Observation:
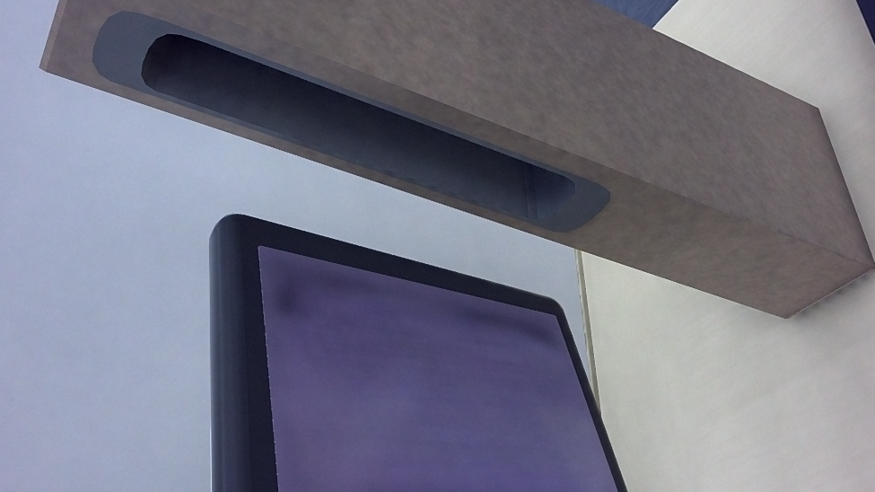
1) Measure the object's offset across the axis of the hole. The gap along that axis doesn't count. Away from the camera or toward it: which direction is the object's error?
Away from the camera.
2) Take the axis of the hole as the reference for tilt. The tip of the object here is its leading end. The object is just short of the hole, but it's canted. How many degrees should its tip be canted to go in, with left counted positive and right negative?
-9°
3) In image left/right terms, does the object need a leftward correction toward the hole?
Yes
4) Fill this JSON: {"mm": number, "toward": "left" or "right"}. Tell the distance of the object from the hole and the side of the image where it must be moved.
{"mm": 4.7, "toward": "left"}
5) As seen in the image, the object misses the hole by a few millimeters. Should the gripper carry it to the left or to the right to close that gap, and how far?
To the left, 4.7 mm
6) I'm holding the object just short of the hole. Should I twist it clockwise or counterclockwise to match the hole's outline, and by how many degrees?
Counterclockwise, 2 degrees.
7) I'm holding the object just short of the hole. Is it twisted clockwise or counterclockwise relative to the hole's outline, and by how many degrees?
Clockwise, 2 degrees.
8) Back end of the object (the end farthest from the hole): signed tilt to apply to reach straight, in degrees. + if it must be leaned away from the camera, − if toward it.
8°
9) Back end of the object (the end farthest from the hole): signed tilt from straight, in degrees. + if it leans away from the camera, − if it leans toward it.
-8°
